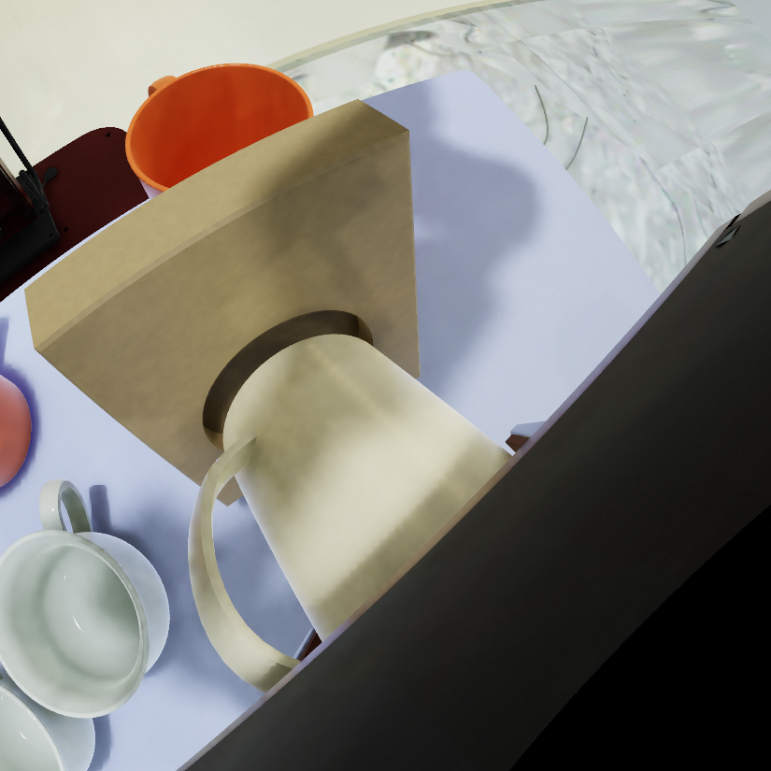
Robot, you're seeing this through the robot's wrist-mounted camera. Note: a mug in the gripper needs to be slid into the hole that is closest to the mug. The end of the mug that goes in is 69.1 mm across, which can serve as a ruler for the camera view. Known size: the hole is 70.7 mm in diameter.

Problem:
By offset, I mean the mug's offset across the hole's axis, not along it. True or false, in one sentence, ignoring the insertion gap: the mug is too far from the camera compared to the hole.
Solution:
True, it is too far from the camera.
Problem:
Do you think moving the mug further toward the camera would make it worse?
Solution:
No
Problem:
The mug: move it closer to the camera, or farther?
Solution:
Closer
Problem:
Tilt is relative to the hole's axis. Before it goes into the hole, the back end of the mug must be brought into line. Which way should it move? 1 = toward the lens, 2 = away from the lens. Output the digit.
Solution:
2
